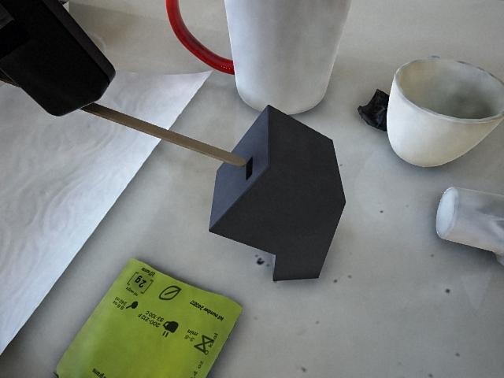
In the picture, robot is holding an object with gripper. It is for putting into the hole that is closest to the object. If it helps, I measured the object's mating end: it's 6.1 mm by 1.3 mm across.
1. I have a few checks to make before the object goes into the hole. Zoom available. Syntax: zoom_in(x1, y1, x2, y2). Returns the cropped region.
zoom_in(150, 100, 270, 220)
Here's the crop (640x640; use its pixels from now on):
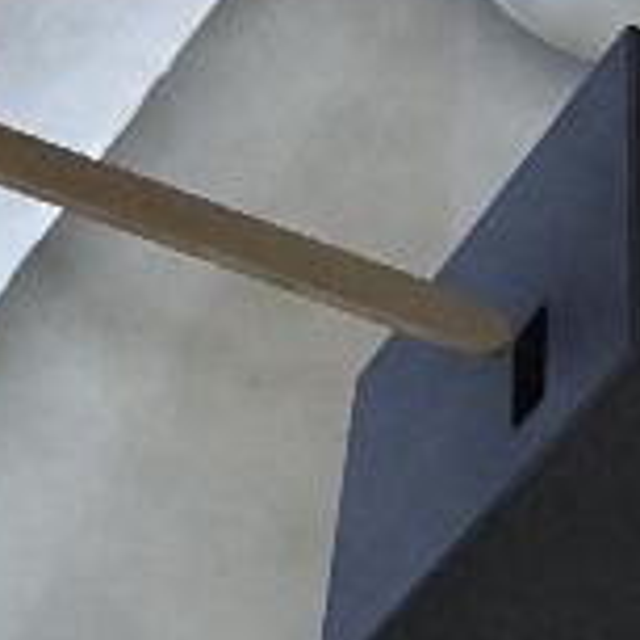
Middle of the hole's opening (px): (528, 367)
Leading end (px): (506, 339)
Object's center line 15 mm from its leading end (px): (300, 263)
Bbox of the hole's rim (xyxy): [511, 306, 547, 426]
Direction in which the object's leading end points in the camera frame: [0.92, 0.32, 0.22]
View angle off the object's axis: 80 deg
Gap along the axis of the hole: 1.2 mm
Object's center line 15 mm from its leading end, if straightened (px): (311, 248)
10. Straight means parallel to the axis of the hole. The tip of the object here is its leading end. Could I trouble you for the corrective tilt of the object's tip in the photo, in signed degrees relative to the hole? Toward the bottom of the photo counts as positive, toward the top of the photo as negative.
+4°
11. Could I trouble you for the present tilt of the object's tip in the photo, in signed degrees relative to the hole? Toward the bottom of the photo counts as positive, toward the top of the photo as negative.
-4°
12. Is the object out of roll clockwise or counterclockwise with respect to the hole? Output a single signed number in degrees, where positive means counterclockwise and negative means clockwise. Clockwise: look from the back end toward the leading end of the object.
8
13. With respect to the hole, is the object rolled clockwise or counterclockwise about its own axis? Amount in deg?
Counterclockwise, 8 deg
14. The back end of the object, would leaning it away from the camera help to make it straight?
No
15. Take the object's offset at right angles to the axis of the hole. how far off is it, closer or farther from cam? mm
farther, 3.0 mm
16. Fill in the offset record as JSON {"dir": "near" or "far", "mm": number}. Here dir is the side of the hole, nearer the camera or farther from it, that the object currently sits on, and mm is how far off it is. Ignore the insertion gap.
{"dir": "far", "mm": 3.0}
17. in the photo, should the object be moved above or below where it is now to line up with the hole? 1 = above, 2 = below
2
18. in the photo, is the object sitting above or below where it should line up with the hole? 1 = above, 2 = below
1
